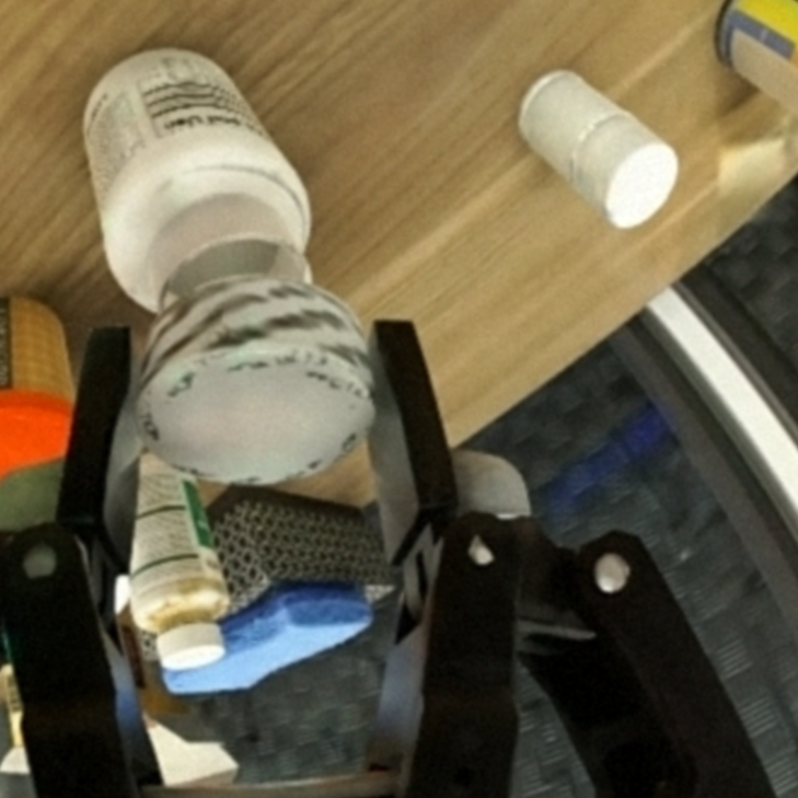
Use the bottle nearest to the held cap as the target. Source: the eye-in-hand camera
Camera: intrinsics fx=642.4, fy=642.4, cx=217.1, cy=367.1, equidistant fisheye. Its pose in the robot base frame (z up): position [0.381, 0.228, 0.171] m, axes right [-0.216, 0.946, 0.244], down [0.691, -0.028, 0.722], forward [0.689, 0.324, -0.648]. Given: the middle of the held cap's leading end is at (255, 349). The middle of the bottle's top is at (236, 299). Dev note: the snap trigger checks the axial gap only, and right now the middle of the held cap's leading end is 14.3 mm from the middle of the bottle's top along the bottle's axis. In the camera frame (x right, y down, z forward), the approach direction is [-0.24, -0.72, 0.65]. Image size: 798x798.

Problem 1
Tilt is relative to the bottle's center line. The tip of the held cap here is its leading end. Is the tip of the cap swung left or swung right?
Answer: It's swung right.

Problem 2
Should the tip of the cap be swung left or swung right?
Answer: It should be swung left.

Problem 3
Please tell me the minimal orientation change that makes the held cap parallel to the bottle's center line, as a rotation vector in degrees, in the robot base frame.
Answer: [-14, -5, 0]

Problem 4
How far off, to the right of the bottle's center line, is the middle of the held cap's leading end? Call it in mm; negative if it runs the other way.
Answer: 0

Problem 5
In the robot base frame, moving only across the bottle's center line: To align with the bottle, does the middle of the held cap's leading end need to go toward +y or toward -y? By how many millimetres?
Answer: 0 mm

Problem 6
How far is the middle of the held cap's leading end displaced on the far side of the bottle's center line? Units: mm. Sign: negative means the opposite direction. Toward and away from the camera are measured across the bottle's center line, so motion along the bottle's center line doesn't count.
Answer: -1

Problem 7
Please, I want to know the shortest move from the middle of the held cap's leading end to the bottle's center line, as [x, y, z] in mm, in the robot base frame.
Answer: [0.3, 0.5, 0.0]
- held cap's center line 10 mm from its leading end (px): (257, 394)
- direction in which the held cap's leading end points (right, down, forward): [0.01, -0.76, 0.65]
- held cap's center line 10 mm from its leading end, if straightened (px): (272, 391)
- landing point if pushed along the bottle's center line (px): (234, 297)
